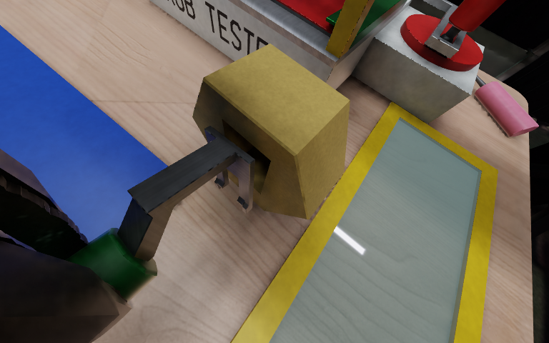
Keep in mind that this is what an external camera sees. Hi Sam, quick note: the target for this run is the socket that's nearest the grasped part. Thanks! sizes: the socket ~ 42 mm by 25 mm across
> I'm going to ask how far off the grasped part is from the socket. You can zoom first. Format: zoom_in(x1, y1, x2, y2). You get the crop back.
zoom_in(90, 90, 340, 340)
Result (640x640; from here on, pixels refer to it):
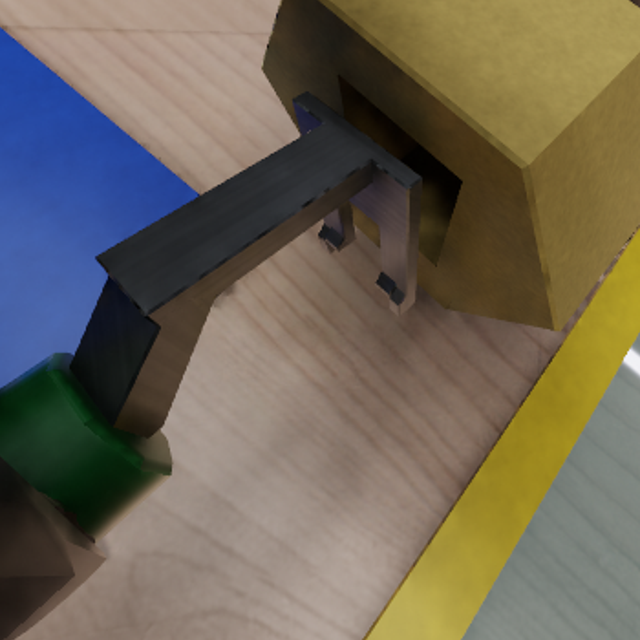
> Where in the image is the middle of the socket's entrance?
[397, 190]
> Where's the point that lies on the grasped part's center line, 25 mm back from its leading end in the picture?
[245, 309]
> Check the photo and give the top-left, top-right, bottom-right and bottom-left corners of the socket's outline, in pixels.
[337, 72], [462, 181], [436, 266], [358, 195]
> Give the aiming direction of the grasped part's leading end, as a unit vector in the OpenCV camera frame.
[0.63, -0.58, 0.52]
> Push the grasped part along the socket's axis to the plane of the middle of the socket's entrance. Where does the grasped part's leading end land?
[396, 190]
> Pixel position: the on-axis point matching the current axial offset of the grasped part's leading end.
[371, 213]
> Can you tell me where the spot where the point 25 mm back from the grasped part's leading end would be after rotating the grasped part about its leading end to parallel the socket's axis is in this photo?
[252, 316]
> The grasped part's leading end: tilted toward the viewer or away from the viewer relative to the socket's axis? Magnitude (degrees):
7 deg away
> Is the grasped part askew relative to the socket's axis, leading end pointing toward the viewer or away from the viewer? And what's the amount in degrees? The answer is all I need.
7 deg away
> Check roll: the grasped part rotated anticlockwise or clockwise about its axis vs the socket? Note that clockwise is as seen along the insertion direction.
Anticlockwise
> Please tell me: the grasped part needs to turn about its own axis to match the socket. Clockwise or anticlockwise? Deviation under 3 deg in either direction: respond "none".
Clockwise
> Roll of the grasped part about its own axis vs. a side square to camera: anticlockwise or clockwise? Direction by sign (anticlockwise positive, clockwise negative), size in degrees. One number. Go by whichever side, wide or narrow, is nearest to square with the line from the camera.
+29
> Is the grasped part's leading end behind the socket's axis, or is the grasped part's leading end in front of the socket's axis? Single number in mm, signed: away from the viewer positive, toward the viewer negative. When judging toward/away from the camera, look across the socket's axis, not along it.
0
